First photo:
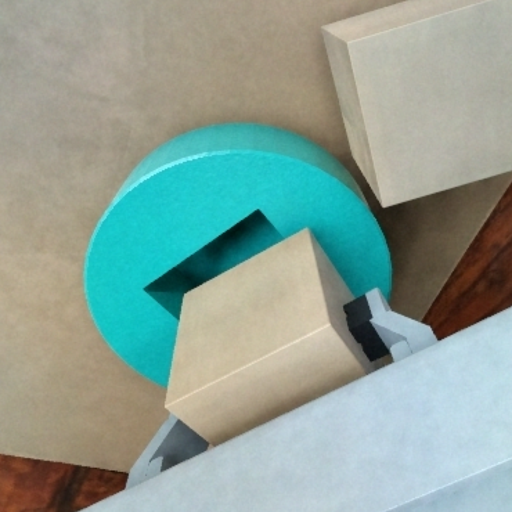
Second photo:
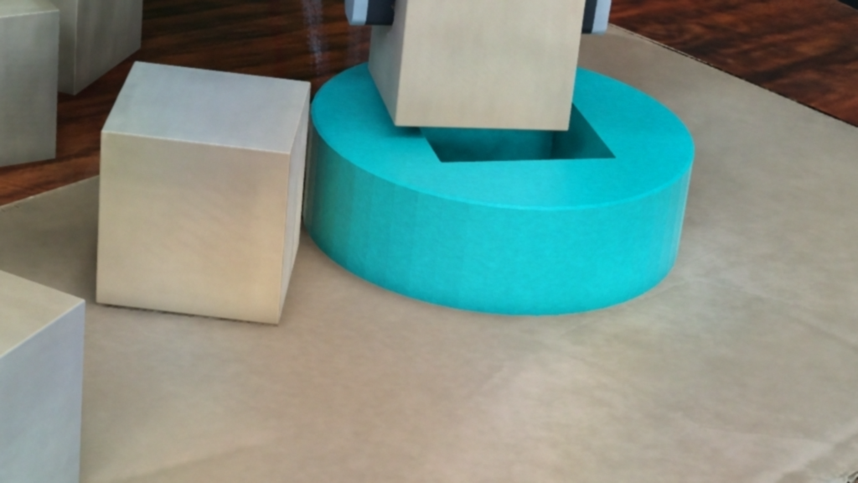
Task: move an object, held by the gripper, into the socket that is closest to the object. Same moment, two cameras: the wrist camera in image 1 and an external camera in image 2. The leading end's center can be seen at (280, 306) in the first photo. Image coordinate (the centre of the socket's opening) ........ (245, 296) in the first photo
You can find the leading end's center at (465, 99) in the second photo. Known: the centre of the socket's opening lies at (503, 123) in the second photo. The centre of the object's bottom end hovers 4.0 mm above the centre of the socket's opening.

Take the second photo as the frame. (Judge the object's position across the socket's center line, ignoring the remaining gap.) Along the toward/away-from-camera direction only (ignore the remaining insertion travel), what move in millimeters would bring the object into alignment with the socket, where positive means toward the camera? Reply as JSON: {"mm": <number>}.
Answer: {"mm": 7.4}
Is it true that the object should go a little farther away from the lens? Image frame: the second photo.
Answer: No
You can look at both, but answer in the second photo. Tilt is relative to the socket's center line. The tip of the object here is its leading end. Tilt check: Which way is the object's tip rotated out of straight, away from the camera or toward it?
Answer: The tip is rotated 4° toward the camera.
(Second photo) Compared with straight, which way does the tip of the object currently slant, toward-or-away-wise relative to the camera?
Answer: Toward the camera
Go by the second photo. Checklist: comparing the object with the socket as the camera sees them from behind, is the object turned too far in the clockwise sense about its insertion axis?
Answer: Yes
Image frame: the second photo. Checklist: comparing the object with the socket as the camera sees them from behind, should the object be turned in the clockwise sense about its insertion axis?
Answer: No
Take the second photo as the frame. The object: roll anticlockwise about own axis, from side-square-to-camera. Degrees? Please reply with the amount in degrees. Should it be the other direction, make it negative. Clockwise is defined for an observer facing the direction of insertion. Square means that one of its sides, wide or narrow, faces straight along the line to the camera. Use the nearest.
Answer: 13
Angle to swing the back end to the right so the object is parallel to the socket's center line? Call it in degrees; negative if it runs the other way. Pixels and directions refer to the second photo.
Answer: 0
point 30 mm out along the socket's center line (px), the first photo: (243, 341)
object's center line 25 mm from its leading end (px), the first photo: (285, 346)
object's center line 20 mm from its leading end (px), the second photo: (471, 45)
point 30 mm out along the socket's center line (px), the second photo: (513, 42)
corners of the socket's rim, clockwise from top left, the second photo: (394, 89), (560, 86), (616, 158), (440, 162)
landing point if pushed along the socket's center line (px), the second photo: (464, 109)
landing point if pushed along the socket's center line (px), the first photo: (280, 300)
